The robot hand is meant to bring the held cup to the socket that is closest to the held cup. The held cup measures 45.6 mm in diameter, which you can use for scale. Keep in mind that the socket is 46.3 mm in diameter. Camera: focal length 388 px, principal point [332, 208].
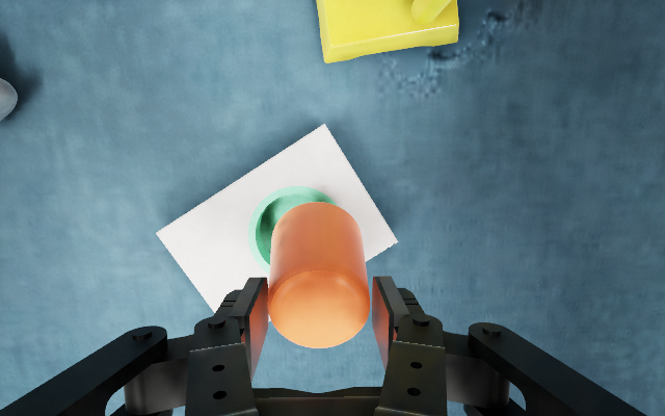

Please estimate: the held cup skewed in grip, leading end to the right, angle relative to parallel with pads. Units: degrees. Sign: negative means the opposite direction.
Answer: 0
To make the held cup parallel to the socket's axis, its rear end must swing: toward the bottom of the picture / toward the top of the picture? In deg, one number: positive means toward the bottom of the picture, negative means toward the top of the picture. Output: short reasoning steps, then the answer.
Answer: Leading end at [317, 242]
50 mm back along its center line: [315, 306]
If it were straight, that would be at [316, 276]
The difference has a component of 32.0 px toward the bottom of the picture
At about 2.48 px/mm, that's 32.0 / 2.48 = 12.9 mm
Its rear end leans asin(12.9 / 50) = 15° that way, so its leading end points toward the top of the picture
=> -15
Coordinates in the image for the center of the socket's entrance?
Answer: [297, 235]
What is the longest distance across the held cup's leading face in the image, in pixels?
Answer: 90
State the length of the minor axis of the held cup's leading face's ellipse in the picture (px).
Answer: 79
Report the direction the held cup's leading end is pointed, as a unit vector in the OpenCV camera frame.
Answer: [-0.03, -0.41, 0.91]
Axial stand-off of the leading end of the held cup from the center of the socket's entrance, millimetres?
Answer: Hard to tell when looking along the axis: probably 6 to 28 mm. A look from the side would help.
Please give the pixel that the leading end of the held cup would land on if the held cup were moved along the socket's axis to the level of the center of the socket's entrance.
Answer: [317, 235]
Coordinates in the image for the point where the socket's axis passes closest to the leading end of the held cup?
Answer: [296, 243]
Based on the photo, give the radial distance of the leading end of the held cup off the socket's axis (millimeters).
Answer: 10.7
